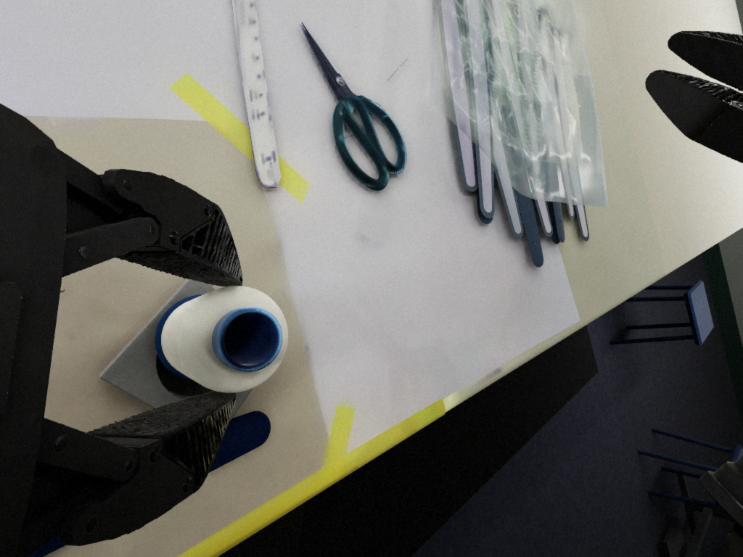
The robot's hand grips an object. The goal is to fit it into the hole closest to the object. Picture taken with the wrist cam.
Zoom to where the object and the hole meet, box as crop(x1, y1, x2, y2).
crop(130, 200, 330, 400)
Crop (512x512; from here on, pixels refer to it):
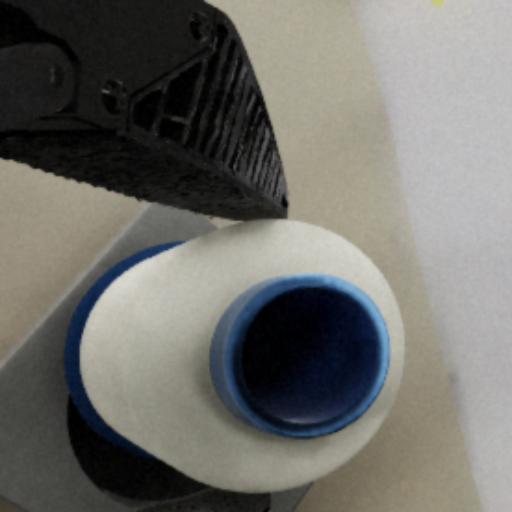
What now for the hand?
Move the object 2.6 mm to the right and 14.5 mm toward the bottom of the picture. Then push it straight in.
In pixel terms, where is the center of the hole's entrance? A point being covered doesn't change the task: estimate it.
(192, 403)
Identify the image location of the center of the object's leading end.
(187, 348)
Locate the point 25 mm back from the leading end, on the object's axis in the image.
(206, 349)
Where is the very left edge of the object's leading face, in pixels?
(63, 349)
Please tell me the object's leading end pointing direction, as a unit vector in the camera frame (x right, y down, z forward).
[-0.56, 0.12, 0.82]
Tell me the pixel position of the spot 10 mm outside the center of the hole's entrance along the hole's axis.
(200, 405)
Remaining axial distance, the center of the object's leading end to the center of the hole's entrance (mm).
Can't tell exactly when looking along the axis: probably 0 to 9 mm. A side view would help.
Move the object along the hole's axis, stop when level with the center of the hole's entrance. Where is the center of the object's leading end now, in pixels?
(185, 348)
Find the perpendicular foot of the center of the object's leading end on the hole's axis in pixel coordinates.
(194, 403)
